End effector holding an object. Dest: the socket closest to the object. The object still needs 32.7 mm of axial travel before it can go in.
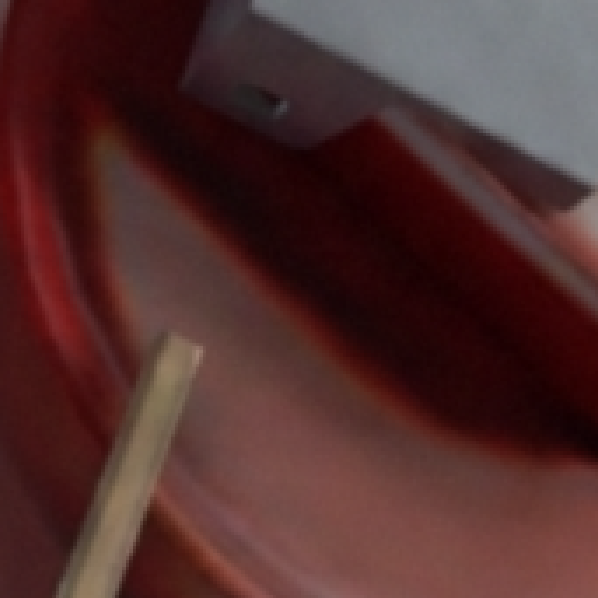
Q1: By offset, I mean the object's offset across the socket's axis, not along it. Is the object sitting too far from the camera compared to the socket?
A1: No
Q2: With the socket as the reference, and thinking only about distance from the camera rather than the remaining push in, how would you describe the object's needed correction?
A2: Further from the camera
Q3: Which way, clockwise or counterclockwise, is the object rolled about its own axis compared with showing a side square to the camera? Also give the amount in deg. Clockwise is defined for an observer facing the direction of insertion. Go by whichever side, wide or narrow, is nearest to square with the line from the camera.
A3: Hard to tell from this view: probably between 44.0 deg clockwise and 11.0 deg clockwise. I'd look again from closer, or from another side.
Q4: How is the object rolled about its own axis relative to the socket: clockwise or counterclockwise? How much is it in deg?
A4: Hard to tell from this view: somewhere between 15.0 deg clockwise and 18.0 deg counterclockwise. I'd look again from closer, or from another side.
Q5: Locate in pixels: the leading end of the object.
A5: [178, 345]
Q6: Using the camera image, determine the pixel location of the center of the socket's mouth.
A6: [257, 101]
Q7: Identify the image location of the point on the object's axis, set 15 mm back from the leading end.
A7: [133, 468]
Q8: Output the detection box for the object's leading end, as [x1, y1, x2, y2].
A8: [151, 328, 204, 362]
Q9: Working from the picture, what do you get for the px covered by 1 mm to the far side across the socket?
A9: 5.4
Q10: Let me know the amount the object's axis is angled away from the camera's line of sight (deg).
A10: 55.7 deg
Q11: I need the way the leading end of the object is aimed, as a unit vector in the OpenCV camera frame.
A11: [0.24, -0.74, 0.63]
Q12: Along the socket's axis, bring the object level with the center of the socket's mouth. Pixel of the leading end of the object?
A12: [260, 91]
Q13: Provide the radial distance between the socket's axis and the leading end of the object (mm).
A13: 1.8 mm
